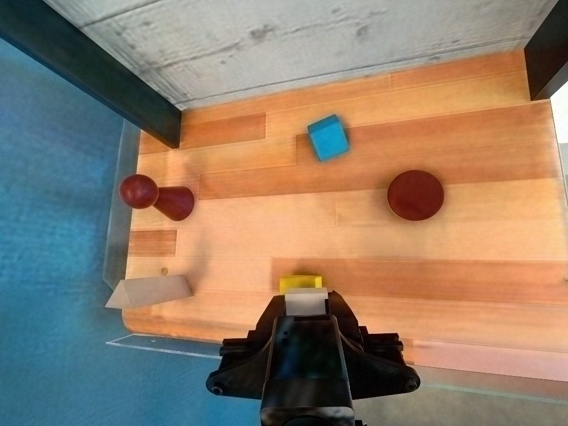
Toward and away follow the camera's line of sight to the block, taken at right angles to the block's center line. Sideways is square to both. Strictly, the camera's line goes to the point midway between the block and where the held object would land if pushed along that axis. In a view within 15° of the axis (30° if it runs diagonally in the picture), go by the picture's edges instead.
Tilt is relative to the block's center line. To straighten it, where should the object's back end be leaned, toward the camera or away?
It should be leaned away from the camera.
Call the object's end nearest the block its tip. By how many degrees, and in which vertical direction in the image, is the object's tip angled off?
15° up
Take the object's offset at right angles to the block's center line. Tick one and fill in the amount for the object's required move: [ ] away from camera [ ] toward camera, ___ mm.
Away from camera, 5.9 mm
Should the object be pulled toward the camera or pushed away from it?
pushed
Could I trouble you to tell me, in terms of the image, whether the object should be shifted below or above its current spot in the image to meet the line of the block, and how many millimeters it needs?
Above, 10.5 mm
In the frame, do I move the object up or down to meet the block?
up
